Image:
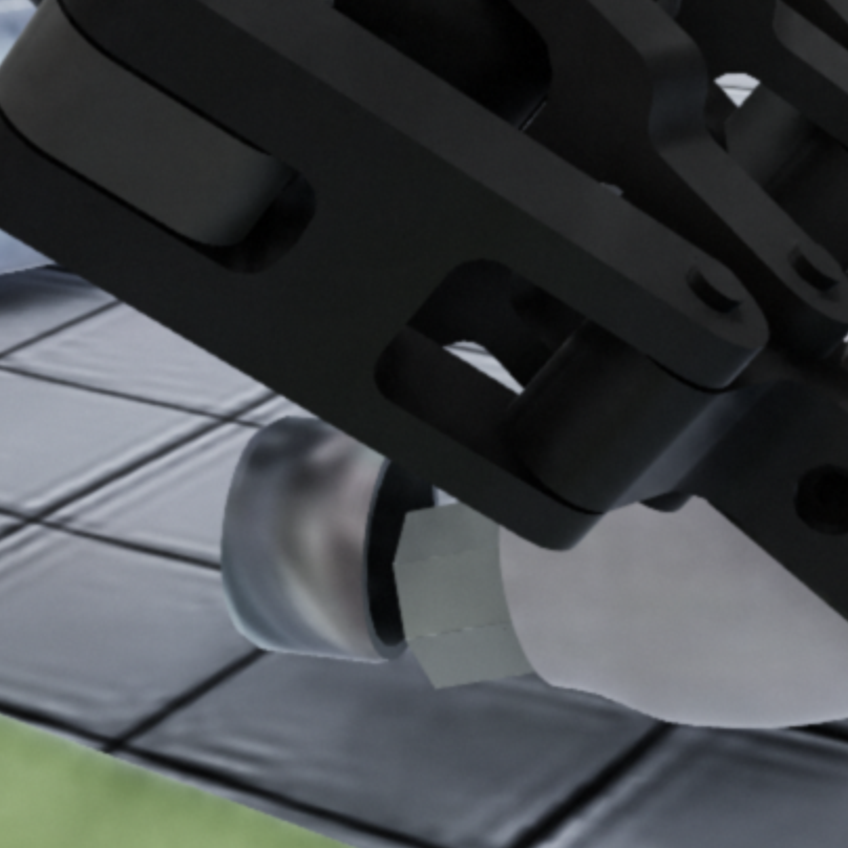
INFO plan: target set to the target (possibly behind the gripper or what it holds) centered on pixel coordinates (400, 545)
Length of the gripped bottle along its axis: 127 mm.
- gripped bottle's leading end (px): [434, 599]
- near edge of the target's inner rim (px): [368, 540]
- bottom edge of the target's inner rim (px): [389, 647]
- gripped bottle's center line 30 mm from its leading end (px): [702, 549]
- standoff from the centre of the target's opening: 4 mm
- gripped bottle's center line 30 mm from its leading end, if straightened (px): [713, 629]
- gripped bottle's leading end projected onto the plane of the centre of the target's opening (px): [400, 595]

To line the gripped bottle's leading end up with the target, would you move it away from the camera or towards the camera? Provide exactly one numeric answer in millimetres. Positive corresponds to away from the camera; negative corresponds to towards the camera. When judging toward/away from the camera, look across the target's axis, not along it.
-2

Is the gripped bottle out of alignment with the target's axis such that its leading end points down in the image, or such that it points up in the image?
down

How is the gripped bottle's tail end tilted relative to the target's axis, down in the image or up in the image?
up

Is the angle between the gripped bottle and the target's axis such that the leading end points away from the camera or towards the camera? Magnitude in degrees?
away, 6.9 deg
